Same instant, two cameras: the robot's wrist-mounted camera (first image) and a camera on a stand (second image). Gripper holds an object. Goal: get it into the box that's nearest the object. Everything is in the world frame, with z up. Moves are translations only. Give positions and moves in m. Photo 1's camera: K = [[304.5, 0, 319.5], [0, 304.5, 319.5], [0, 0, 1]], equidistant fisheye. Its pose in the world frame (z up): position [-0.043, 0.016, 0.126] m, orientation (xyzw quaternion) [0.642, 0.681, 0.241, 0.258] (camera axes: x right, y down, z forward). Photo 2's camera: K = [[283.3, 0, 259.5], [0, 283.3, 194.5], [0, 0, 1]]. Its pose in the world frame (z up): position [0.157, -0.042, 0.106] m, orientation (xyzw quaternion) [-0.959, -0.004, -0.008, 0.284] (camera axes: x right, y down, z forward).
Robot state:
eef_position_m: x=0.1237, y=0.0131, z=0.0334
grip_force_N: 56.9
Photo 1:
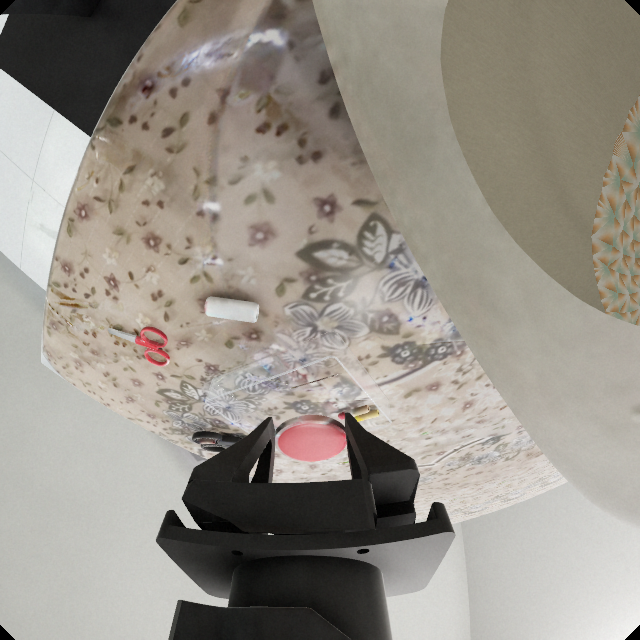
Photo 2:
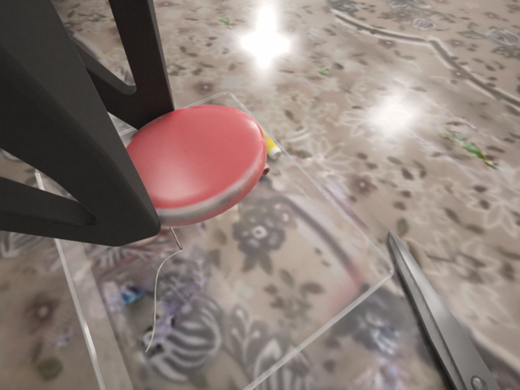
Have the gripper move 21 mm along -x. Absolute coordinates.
x=0.1027, y=0.0131, z=0.0334
